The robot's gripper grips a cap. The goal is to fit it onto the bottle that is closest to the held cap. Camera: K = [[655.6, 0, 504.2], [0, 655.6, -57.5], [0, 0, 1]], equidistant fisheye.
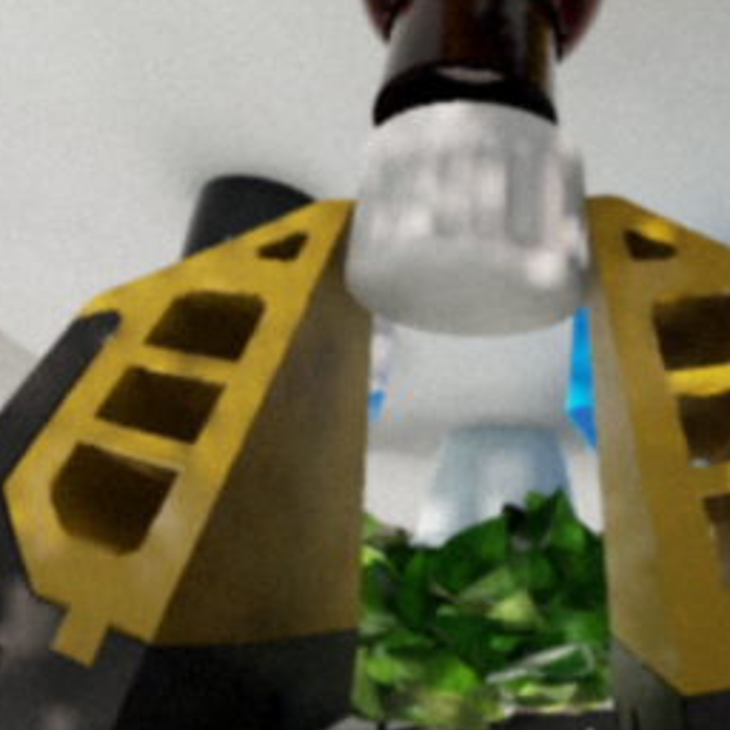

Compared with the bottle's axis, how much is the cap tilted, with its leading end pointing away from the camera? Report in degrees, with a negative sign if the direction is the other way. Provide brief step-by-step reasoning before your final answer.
If it were straight, the cap would be seen about 52° from end-on
It's seen about 58° from end-on
Its rear end leans 58 - 52 = 6° further from the camera, so its leading end points nearer to the camera
So: -6

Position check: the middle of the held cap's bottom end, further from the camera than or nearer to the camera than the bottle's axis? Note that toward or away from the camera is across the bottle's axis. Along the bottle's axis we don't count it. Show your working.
Leading end at (473, 168), bottle at (464, 126)
Gap along the axis ≈ 4.8 mm
Pushed straight on, it lands at (476, 141)
Its miss has a component of 13.6 px further from the camera
Scale that way ≈ 4.63 px/mm
Offset = 13.6 / 4.63 = 2.9 mm
So: further

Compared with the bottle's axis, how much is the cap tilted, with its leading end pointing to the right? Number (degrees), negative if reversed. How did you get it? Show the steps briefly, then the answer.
Leading end at (473, 168)
20 mm back along its center line: (465, 305)
If it were straight, that would be at (463, 299)
The difference has a component of 3.3 px to the right
At about 8.57 px/mm, that's 3.3 / 8.57 = 0.4 mm
Its rear end leans asin(0.4 / 20) = 1° that way, so its leading end points to the left
So: -1

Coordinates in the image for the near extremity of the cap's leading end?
(481, 101)

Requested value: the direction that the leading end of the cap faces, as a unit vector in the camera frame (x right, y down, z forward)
[0.02, -0.61, 0.79]

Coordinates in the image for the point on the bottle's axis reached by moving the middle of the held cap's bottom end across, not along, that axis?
(461, 153)
